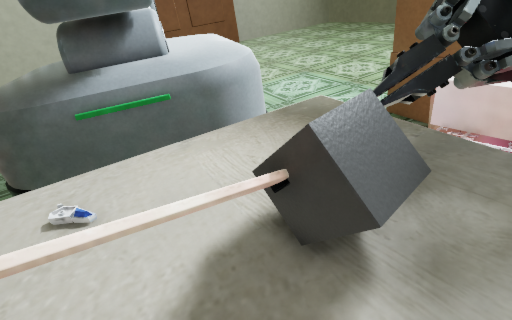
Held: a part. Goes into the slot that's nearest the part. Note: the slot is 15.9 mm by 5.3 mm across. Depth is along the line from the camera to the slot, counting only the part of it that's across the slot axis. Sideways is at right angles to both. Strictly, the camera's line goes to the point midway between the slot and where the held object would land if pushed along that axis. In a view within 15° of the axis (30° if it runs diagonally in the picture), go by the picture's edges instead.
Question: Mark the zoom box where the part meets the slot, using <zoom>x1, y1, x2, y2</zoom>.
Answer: <zoom>180, 100, 330, 250</zoom>
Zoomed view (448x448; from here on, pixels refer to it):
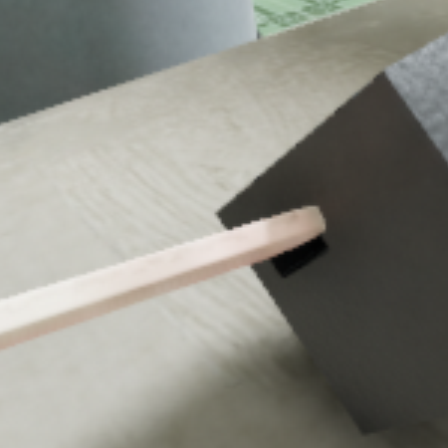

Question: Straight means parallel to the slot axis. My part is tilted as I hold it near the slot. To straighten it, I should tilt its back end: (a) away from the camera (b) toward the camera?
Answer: a

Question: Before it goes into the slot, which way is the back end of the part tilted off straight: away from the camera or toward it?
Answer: The back end is tilted 7° toward the camera.

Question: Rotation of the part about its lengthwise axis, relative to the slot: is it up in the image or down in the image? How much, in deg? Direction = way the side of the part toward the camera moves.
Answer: 2° down

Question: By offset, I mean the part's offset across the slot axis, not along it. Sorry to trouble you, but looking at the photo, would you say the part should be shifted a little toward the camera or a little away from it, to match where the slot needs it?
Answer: away

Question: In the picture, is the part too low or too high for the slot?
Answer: It's too high in the picture.
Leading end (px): (311, 225)
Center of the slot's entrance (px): (296, 251)
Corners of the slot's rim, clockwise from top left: (265, 252), (311, 221), (330, 250), (283, 279)
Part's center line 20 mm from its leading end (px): (205, 260)
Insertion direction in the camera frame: [0.73, -0.43, 0.54]
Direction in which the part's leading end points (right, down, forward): [0.78, -0.20, 0.60]
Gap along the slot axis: 0.0017 m
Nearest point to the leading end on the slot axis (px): (289, 256)
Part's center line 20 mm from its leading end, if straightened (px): (212, 291)
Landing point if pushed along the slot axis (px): (318, 220)
